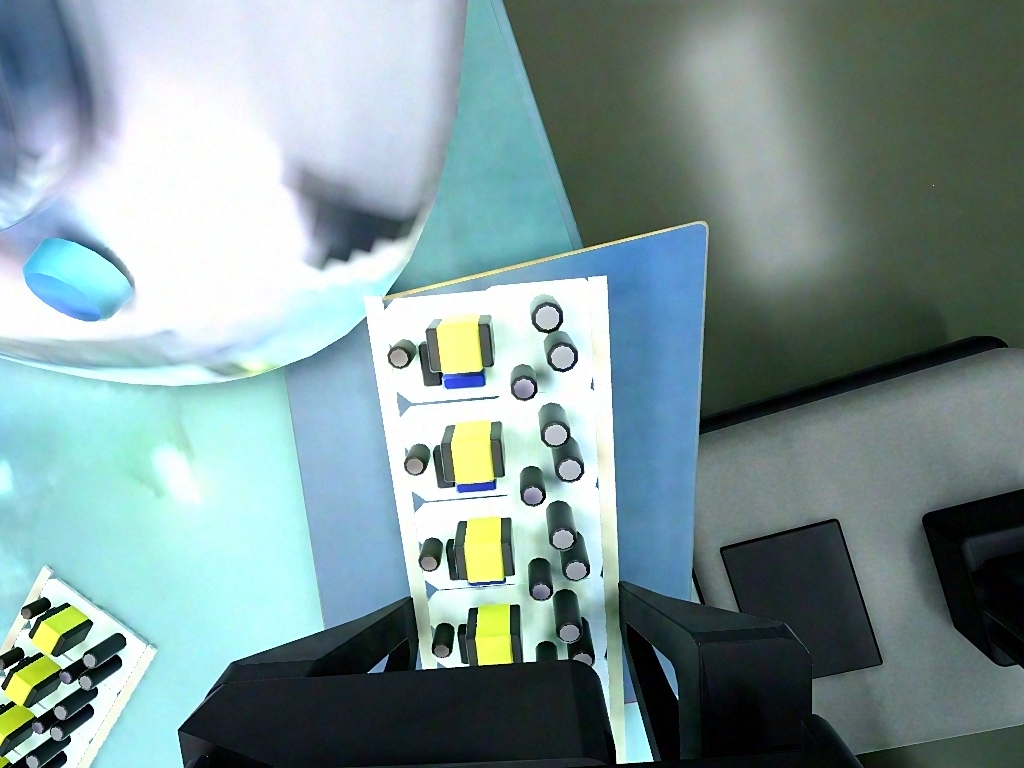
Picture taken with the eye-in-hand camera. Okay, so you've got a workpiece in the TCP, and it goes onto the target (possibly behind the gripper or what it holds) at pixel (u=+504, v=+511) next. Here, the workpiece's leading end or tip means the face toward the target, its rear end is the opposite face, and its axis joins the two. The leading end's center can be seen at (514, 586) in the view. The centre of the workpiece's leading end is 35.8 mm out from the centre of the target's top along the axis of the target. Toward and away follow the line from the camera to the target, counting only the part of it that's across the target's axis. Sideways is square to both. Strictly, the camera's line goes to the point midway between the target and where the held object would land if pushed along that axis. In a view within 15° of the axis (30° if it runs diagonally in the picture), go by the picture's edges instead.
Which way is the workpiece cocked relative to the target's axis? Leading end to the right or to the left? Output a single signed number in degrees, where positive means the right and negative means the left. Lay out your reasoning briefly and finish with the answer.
Leading end at (514, 586)
10 mm back along its center line: (515, 607)
If it were straight, that would be at (509, 602)
The difference has a component of 7.3 px to the right
At about 3.47 px/mm, that's 7.3 / 3.47 = 2.1 mm
Its rear end leans asin(2.1 / 10) = 12° that way, so its leading end points to the left
Answer: -12
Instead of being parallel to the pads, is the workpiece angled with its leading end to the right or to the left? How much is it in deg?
0 degrees
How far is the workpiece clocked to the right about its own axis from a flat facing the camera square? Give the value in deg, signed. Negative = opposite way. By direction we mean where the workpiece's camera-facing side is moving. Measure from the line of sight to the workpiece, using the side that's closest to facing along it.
-4
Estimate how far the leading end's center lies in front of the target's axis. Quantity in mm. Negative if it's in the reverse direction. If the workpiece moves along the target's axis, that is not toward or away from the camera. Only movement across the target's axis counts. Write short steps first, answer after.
Leading end at (514, 586), target at (504, 511)
Gap along the axis ≈ 35.8 mm
Pushed straight on, it lands at (529, 542)
Its miss has a component of 17.6 px away from the viewer
Scale that way ≈ 2.57 px/mm
Offset = 17.6 / 2.57 = 6.8 mm
Answer: -6.8
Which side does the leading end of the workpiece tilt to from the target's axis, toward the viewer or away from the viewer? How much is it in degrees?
6 degrees toward
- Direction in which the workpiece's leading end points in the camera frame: [0.00, -0.28, 0.96]
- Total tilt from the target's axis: 13 degrees
